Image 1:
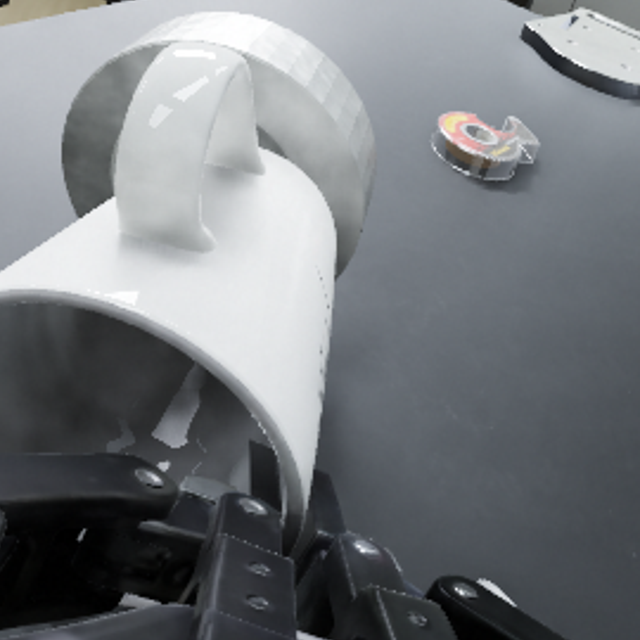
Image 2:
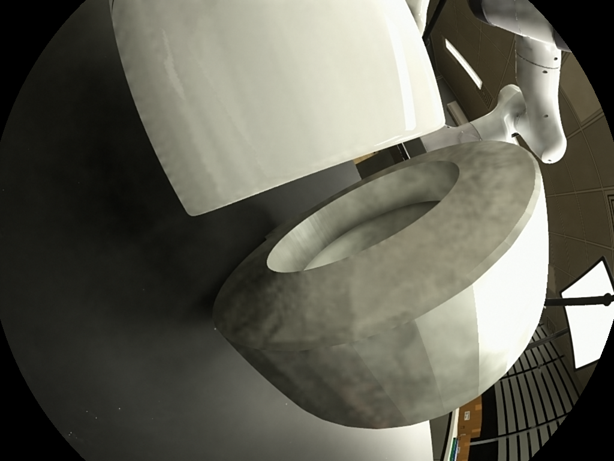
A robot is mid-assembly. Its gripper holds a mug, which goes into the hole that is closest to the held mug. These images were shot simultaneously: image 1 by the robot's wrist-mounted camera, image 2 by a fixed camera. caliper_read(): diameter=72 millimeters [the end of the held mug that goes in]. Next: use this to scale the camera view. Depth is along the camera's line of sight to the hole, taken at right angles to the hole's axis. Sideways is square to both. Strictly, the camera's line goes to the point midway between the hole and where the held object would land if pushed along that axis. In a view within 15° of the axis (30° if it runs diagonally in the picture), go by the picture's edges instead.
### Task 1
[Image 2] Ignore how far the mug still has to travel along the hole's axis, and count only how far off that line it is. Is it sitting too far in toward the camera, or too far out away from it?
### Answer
Too far in toward the camera
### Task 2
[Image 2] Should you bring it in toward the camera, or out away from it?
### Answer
Out away from it
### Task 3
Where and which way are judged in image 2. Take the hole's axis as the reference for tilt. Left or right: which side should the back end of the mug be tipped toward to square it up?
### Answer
Left
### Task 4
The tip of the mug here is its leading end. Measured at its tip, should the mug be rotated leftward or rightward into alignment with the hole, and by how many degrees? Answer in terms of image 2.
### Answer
Rightward, 10°
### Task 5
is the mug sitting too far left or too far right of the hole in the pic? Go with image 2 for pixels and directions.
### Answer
too far left
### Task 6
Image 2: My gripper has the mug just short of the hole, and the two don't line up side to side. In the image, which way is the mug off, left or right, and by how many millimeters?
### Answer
Left, 4.9 mm
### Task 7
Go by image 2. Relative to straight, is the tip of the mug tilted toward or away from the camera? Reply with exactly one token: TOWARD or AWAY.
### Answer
AWAY
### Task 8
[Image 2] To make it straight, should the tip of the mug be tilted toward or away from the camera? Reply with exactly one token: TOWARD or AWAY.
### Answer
TOWARD
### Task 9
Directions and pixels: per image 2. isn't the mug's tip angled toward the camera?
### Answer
no
